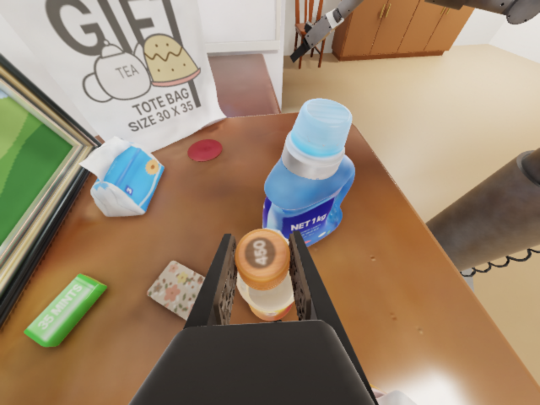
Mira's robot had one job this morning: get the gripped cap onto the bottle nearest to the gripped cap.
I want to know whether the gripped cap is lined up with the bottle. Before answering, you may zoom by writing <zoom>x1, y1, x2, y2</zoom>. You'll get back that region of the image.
<zoom>190, 180, 330, 320</zoom>
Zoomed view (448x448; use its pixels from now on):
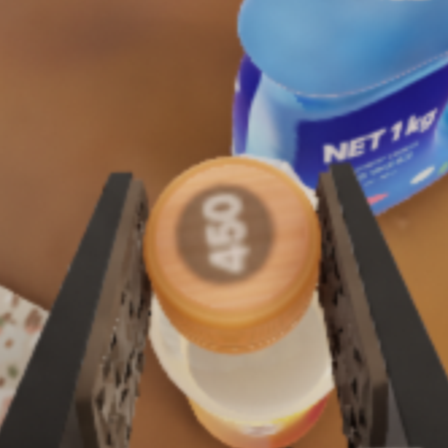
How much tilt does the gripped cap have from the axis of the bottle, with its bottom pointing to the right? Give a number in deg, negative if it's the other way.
0.0
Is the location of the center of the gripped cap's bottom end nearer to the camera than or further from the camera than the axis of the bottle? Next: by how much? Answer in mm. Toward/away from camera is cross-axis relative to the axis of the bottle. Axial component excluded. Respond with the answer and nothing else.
nearer, 14.1 mm
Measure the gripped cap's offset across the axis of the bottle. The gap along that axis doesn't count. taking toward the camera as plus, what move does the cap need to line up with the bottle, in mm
-14.1 mm
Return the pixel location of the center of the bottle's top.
x=252, y=207
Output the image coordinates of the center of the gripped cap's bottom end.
x=236, y=267
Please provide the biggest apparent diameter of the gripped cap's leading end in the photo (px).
164 px
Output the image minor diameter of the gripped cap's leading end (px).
160 px
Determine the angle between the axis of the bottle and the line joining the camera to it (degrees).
22.8°
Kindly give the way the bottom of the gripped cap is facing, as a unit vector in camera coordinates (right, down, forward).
[0.01, 0.59, 0.80]
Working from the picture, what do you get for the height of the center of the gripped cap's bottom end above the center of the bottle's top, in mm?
4.3 mm
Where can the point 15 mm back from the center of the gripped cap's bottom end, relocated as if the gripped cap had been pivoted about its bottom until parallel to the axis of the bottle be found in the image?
x=232, y=241
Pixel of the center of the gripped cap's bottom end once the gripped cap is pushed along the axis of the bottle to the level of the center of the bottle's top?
x=236, y=274
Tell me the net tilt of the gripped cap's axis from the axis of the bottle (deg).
0.9°
